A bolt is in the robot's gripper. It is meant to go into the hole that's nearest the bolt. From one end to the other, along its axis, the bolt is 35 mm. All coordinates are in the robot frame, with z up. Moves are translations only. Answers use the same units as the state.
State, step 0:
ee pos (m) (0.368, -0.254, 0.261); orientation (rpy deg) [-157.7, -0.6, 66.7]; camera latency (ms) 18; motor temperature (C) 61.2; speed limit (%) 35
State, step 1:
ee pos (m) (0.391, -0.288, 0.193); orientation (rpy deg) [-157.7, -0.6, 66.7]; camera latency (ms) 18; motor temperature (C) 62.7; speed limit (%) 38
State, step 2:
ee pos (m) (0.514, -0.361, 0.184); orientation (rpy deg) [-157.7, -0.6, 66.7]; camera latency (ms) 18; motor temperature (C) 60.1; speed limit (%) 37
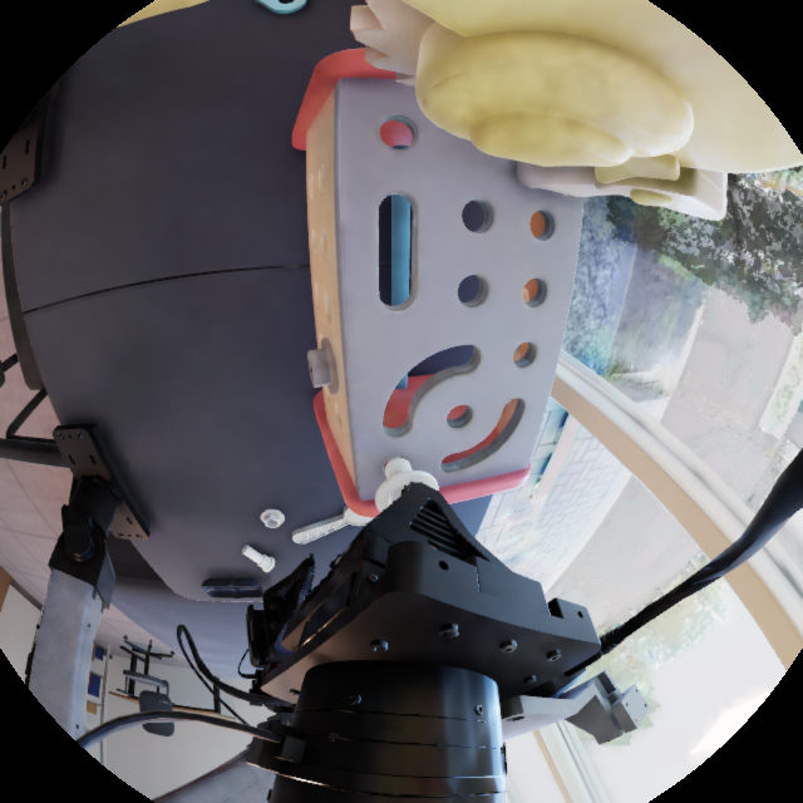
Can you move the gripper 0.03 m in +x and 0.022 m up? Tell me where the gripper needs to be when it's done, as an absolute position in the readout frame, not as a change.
(0.544, -0.361, 0.206)

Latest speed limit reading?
37%

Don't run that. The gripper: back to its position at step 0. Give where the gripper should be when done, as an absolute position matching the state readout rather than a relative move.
(0.368, -0.254, 0.261)

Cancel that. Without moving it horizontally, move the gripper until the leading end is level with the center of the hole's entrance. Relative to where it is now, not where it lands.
(0.000, 0.000, -0.001)
